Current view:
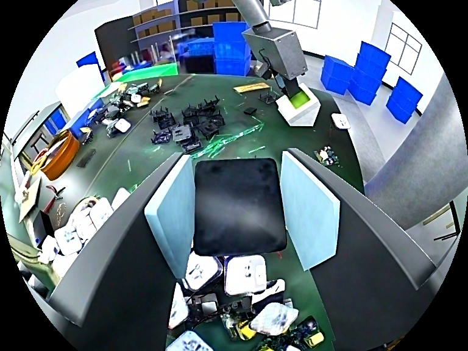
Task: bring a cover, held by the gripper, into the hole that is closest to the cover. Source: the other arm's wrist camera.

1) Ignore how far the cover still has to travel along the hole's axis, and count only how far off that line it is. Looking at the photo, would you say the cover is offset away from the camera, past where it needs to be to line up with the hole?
Yes
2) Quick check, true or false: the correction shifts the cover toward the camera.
True
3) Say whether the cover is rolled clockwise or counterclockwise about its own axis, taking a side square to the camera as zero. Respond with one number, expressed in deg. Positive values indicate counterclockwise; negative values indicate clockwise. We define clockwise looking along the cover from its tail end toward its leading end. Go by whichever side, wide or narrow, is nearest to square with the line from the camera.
8
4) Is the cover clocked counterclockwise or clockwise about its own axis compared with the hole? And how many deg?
9 degrees counterclockwise
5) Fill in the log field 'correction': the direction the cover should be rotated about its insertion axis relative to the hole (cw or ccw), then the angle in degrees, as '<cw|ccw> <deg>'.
cw 9
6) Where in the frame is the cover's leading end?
[290, 89]
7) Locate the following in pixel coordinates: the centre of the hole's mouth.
[298, 98]
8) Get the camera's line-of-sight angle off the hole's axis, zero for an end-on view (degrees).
42
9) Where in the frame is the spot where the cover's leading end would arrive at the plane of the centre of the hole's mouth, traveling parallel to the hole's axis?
[292, 92]
